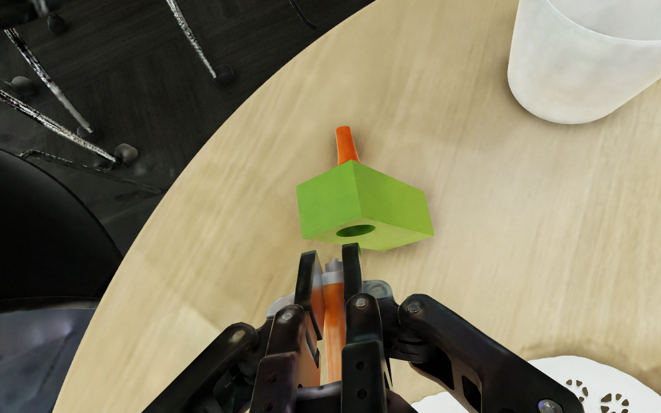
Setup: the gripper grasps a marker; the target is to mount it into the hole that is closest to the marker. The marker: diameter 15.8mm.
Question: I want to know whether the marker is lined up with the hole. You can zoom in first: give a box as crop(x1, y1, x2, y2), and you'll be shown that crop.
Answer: crop(270, 210, 440, 380)
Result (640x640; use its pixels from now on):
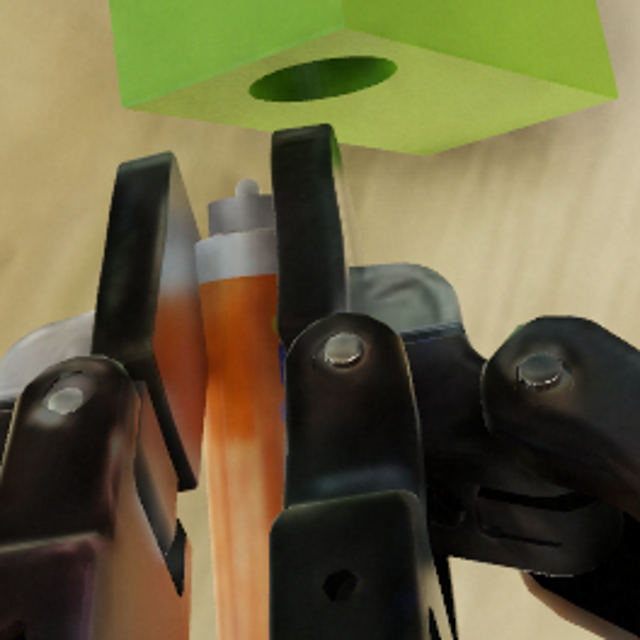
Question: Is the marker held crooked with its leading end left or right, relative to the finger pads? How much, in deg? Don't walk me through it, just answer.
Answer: right, 4°
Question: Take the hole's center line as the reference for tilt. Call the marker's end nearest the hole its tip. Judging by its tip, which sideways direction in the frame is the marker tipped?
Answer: Right
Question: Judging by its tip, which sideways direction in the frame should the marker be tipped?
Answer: Left
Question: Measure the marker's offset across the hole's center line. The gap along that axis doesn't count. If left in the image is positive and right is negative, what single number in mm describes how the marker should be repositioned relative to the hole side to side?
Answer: -12 mm
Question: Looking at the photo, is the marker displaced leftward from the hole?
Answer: Yes
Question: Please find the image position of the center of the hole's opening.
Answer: (322, 80)
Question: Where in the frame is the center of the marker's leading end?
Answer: (247, 178)
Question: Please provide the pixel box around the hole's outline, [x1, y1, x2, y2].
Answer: [248, 56, 397, 102]
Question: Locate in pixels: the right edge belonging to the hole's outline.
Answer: (397, 68)
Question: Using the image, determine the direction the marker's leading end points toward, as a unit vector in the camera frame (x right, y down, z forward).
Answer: [-0.08, -0.94, 0.32]
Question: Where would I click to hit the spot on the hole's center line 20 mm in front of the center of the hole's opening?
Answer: (348, 231)
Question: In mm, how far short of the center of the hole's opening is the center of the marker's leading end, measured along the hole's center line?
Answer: 11 mm
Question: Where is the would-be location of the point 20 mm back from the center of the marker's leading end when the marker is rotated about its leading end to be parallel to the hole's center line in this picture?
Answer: (270, 334)
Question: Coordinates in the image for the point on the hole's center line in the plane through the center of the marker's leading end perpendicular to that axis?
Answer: (337, 162)
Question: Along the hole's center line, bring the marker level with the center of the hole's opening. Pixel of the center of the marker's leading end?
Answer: (234, 96)
